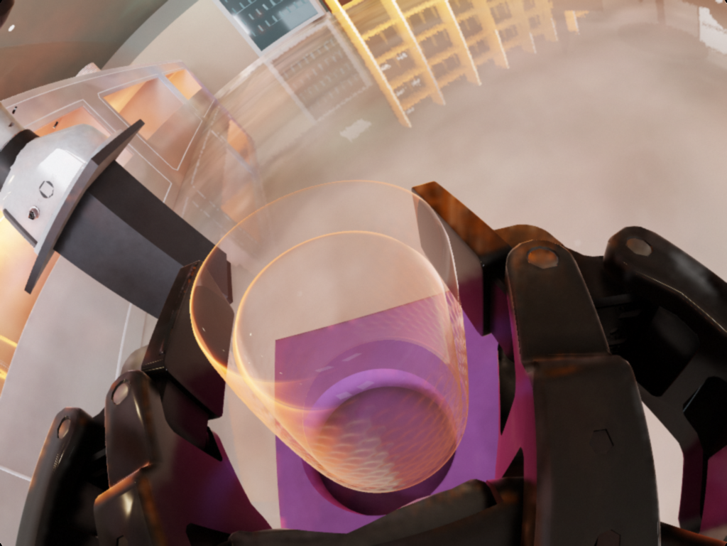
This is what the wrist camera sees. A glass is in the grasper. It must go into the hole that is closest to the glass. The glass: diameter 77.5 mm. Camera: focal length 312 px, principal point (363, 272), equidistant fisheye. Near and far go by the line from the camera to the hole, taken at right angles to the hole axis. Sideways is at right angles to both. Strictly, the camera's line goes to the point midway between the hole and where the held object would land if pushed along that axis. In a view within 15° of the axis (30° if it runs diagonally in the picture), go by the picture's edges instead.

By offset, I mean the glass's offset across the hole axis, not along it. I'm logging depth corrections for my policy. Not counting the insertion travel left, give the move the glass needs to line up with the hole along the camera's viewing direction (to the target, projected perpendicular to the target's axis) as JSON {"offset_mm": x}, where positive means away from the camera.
{"offset_mm": -3.7}

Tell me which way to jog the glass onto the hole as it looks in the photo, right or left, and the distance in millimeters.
Left, 9.3 millimeters
